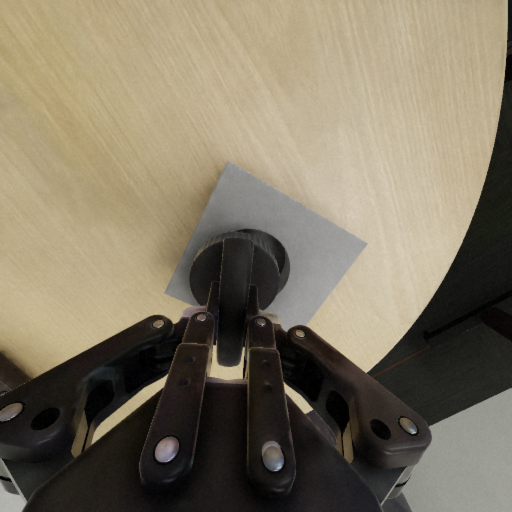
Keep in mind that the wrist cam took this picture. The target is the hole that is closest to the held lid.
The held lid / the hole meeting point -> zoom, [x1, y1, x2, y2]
[120, 180, 340, 400]
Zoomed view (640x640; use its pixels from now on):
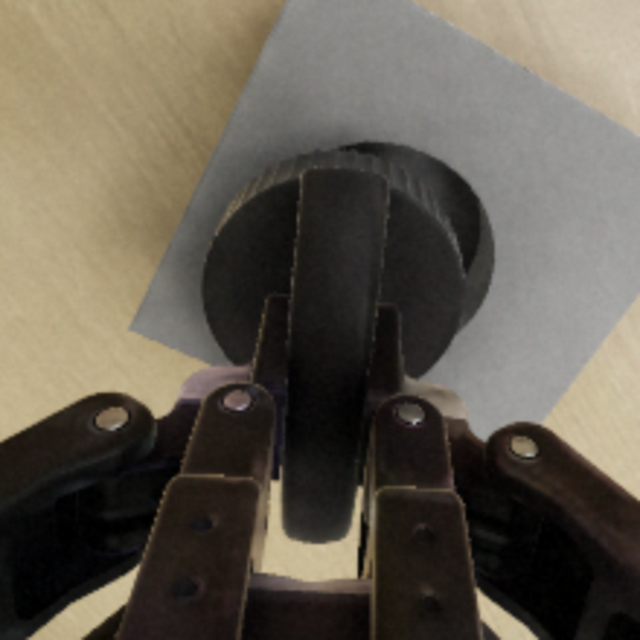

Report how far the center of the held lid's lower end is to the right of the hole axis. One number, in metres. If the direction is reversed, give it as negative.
-0.011

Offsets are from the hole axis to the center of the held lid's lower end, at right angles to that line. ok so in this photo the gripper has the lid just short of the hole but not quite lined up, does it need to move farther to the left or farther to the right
farther to the right

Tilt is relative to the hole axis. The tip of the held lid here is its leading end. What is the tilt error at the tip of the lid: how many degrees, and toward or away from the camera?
2° toward the camera

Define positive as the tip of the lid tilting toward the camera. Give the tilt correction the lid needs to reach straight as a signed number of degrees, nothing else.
-2
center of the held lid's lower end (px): (337, 264)
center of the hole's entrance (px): (374, 260)
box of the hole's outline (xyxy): [253, 142, 494, 364]
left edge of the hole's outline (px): (251, 256)
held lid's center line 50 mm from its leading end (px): (329, 367)
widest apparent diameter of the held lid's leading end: 241 px
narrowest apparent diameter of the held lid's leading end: 216 px
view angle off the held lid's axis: 26°
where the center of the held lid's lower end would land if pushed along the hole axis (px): (338, 256)
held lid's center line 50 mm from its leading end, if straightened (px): (328, 360)
